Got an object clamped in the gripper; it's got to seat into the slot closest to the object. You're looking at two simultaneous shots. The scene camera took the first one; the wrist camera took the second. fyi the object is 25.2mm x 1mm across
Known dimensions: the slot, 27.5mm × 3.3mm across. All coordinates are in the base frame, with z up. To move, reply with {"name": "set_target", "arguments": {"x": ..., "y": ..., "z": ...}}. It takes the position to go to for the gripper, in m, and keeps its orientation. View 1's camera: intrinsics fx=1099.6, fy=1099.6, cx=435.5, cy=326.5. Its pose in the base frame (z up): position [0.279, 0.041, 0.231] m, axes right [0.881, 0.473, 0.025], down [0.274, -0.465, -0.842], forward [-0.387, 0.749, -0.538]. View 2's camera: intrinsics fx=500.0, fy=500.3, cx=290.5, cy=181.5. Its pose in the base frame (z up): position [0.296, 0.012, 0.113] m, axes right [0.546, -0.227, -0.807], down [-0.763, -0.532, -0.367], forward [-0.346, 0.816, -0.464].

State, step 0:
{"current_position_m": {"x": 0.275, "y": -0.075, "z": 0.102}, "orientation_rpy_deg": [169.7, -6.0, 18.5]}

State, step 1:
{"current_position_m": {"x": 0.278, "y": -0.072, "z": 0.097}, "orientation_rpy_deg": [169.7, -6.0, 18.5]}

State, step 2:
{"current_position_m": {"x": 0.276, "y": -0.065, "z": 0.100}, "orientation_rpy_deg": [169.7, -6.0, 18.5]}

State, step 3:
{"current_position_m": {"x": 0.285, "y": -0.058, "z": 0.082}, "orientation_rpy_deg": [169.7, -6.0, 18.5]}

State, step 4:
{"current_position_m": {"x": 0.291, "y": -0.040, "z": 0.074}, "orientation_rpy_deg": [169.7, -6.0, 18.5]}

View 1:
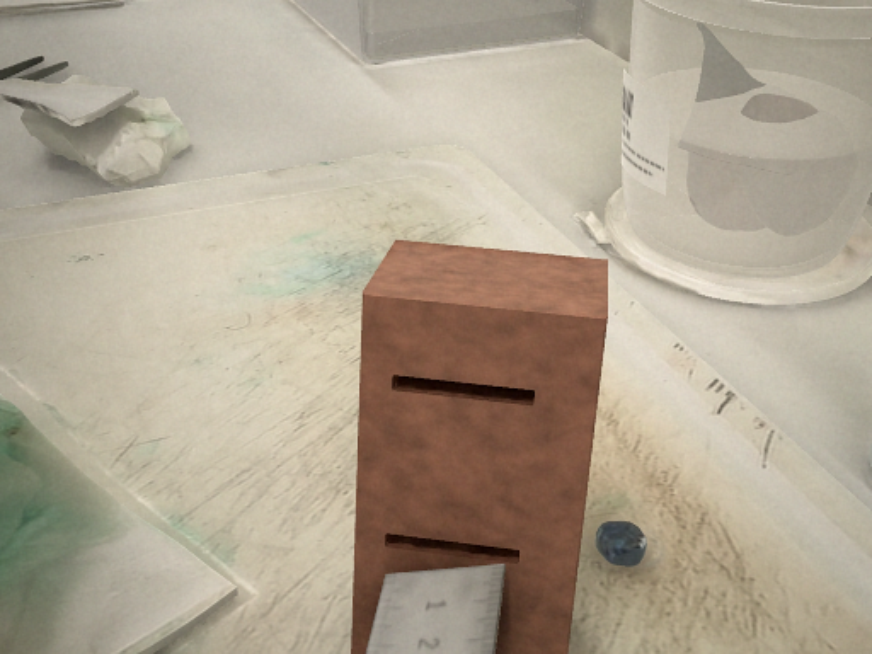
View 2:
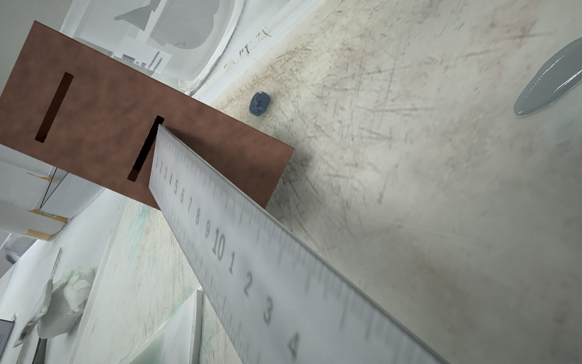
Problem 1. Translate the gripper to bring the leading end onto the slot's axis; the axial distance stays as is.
{"name": "set_target", "arguments": {"x": 0.292, "y": -0.039, "z": 0.078}}
